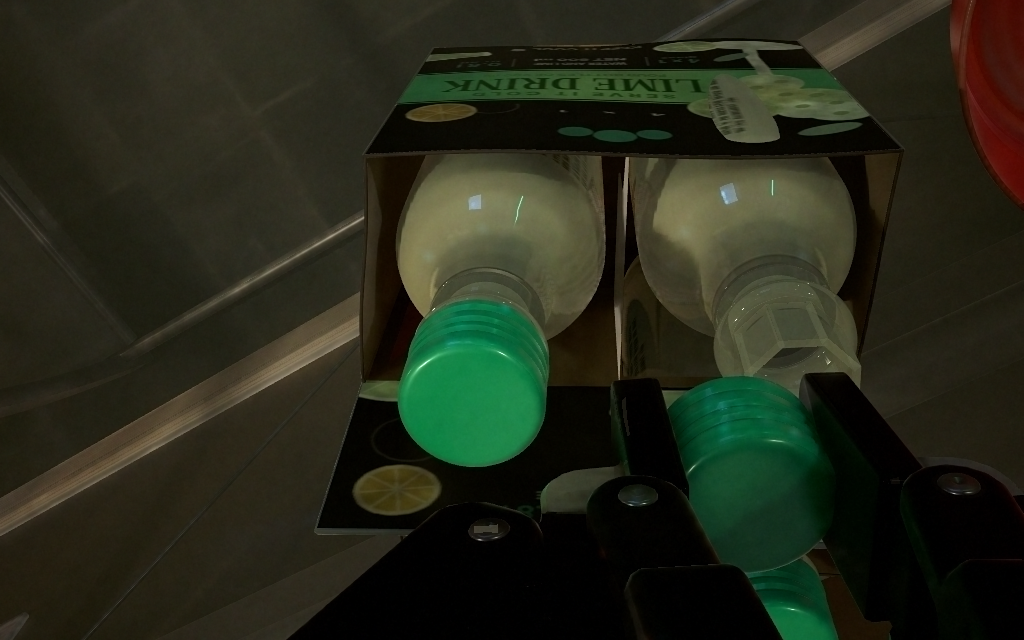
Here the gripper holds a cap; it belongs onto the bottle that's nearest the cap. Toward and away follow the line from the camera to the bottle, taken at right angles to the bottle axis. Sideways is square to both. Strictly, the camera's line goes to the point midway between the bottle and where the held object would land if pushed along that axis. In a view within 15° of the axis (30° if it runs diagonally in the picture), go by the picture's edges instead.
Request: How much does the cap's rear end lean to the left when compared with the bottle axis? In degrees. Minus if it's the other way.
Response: -2.3

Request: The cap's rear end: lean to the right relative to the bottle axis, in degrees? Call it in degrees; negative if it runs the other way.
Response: 2.3

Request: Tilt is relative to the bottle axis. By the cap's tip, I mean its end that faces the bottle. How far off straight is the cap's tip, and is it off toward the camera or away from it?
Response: 1.5°, toward the camera

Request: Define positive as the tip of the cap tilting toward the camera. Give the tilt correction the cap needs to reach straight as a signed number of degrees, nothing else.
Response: -1.5

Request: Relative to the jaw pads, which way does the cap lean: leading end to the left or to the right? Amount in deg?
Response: Right, 0.4°
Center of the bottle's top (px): (801, 390)
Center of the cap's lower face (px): (731, 442)
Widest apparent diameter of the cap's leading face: 163 px
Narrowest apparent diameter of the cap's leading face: 133 px
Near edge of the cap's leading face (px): (710, 376)
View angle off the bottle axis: 32.0°
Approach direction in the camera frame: [0.06, -0.44, 0.89]
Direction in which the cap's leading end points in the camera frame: [0.01, -0.45, 0.89]
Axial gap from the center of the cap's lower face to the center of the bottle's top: 11.4 mm
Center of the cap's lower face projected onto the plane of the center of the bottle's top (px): (723, 405)
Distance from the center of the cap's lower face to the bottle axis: 13.2 mm
